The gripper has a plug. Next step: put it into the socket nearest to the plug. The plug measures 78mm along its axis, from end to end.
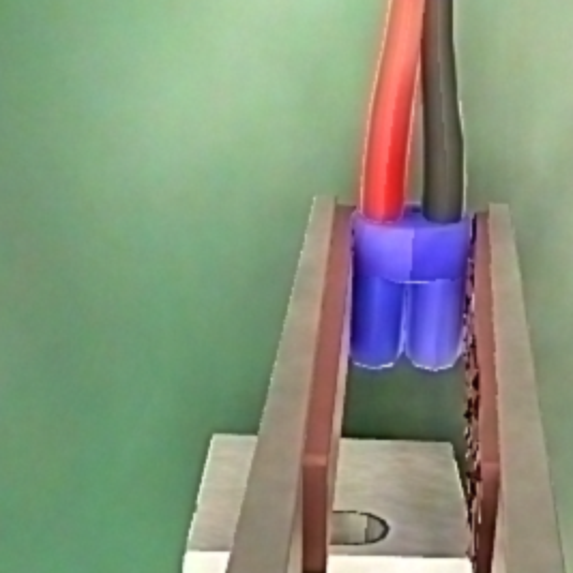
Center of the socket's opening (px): (318, 526)
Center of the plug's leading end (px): (403, 355)
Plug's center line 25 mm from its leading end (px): (412, 210)
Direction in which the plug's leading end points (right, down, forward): [-0.06, 0.95, 0.29]
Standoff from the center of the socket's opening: 2.4 cm
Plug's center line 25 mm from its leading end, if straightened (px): (413, 195)
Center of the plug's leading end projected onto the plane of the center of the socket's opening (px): (393, 507)

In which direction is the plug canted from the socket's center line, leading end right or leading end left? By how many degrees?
0°

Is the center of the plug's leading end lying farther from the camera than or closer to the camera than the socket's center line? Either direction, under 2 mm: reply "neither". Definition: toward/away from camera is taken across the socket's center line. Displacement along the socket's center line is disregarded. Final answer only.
Farther

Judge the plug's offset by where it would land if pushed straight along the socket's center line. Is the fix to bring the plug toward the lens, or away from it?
Toward the lens, 8 mm.

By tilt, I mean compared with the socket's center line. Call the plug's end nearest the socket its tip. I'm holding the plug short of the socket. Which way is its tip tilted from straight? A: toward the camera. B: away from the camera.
B

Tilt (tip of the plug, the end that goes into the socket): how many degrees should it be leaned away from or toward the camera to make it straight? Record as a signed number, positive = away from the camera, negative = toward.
-16°
